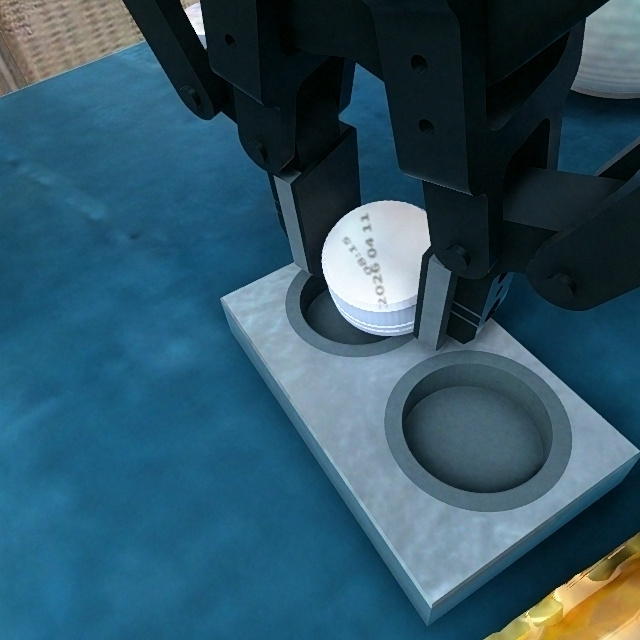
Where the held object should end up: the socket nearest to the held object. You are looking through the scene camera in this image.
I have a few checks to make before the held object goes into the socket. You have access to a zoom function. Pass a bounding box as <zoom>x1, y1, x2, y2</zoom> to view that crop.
<zoom>240, 120, 530, 410</zoom>
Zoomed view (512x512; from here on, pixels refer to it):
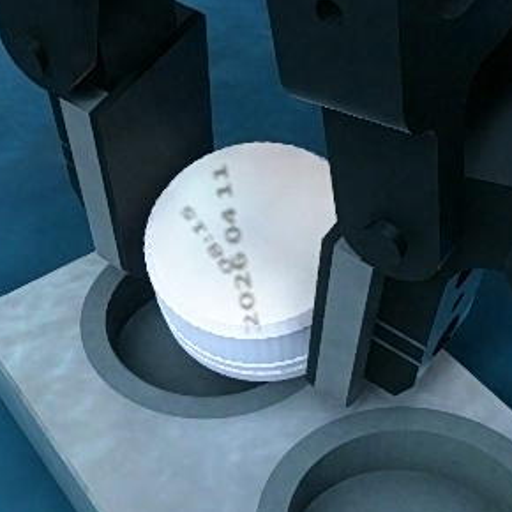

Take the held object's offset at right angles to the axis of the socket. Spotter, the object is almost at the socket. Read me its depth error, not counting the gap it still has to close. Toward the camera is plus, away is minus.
-0.8 mm

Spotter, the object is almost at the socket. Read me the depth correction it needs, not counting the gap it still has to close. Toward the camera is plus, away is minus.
+0.8 mm

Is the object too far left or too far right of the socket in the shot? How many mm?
Right, 8.9 mm

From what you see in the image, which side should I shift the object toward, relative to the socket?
The left

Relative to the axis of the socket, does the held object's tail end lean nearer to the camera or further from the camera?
nearer

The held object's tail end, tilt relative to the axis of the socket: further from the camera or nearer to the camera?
nearer

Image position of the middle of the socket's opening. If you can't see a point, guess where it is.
[210, 313]

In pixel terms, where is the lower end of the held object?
[265, 284]

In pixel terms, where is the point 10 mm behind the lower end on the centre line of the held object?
[260, 252]

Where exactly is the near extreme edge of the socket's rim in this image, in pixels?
[211, 397]

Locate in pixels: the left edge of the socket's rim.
[105, 317]

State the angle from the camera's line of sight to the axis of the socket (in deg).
42

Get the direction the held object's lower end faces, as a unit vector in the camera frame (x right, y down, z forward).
[0.18, 0.40, 0.90]

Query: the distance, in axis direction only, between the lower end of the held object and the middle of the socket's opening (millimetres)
5.3

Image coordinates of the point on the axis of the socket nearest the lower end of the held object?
[208, 290]

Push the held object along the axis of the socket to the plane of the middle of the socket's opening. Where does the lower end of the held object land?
[265, 307]
